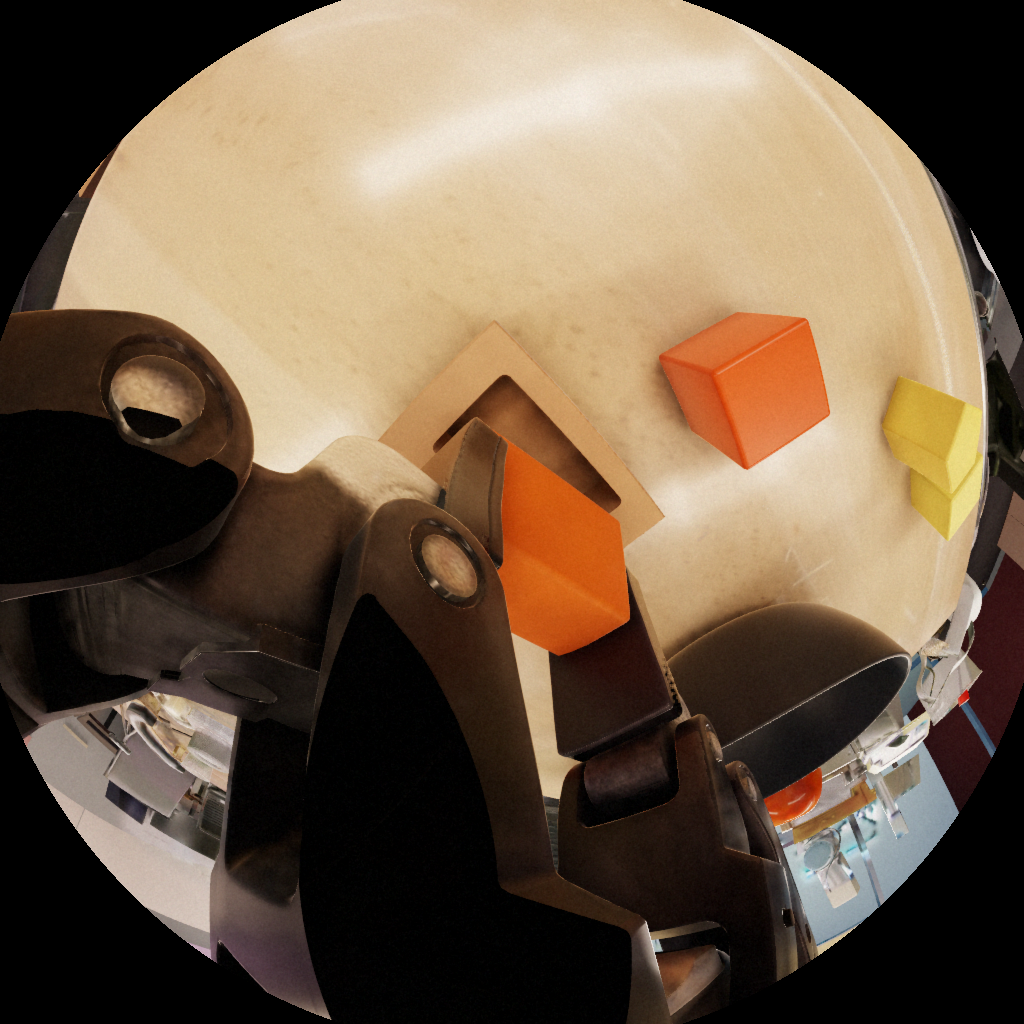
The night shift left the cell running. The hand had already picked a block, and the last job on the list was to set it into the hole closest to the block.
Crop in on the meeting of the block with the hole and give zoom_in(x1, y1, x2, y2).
zoom_in(400, 280, 780, 660)
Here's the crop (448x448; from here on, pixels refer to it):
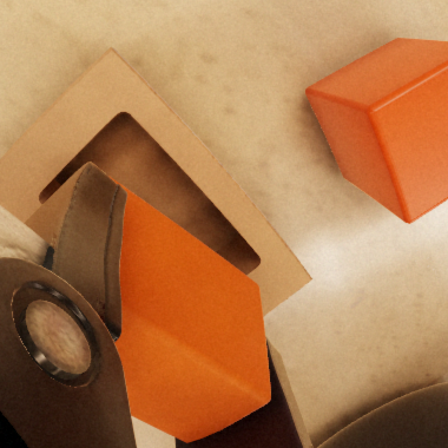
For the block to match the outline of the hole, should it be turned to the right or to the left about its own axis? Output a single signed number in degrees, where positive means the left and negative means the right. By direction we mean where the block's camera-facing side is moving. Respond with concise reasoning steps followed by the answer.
Across its leading end, its midline runs from (73, 207) to (228, 312)
Matched to the hole, that would run from (84, 195) to (215, 321)
So it's rolled about 10° to the left
Final answer: -10
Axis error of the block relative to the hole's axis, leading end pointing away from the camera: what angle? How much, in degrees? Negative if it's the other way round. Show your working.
If it were straight, the block would be seen about 28° from end-on
It's seen about 35° from end-on
Its tail end leans 35 - 28 = 7° further from the camera, so its leading end points nearer to the camera
Final answer: -7
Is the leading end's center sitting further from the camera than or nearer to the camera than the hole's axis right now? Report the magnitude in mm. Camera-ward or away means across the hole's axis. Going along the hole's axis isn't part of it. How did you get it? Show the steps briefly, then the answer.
Leading end at (156, 263), hole at (154, 229)
Gap along the axis ≈ 4.0 mm
Pushed straight in, it lands at (154, 254)
Its miss has a component of 24.3 px further from the camera
Scale that way ≈ 4.66 px/mm
Offset = 24.3 / 4.66 = 5.2 mm
Final answer: 5.2 mm further
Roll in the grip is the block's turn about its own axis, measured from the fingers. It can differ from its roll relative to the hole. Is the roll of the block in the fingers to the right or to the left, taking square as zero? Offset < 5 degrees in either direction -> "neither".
Left
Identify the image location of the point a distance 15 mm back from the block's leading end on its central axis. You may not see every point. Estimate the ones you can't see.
(149, 316)
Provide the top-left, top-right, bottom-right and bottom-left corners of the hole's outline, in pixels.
(33, 196), (124, 108), (263, 261), (177, 327)
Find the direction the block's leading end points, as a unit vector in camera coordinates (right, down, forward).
[0.12, -0.59, 0.80]
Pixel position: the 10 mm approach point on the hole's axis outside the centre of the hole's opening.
(158, 252)
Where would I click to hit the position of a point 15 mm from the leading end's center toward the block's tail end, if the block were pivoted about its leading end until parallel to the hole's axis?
(162, 307)
